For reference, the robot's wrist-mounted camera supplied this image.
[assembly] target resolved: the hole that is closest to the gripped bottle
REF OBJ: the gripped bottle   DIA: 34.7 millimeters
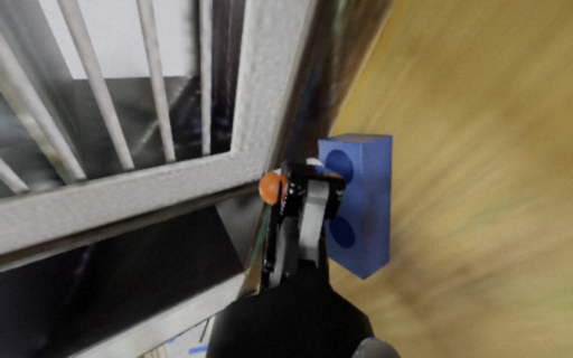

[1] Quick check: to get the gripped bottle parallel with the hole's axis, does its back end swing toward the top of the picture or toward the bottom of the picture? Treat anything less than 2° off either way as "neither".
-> neither
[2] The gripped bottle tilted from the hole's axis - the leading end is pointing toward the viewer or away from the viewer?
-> away
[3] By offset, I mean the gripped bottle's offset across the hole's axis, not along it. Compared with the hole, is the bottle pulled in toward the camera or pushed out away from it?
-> Pushed out
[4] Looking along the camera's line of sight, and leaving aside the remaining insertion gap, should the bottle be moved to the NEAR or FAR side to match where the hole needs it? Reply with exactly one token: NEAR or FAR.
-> NEAR
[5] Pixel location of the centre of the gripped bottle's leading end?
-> (315, 175)
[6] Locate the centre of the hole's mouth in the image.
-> (338, 168)
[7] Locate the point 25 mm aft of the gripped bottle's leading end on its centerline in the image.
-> (294, 182)
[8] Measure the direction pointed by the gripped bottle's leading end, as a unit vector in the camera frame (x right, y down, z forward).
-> [0.80, -0.24, 0.55]
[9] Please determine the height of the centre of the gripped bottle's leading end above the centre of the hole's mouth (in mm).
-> 27.7 mm
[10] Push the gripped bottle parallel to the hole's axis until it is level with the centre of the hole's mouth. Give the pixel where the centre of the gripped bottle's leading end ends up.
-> (335, 168)
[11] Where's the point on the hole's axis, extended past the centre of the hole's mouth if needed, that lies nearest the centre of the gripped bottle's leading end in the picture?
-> (317, 175)
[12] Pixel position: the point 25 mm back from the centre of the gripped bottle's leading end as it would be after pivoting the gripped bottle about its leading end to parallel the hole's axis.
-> (294, 182)
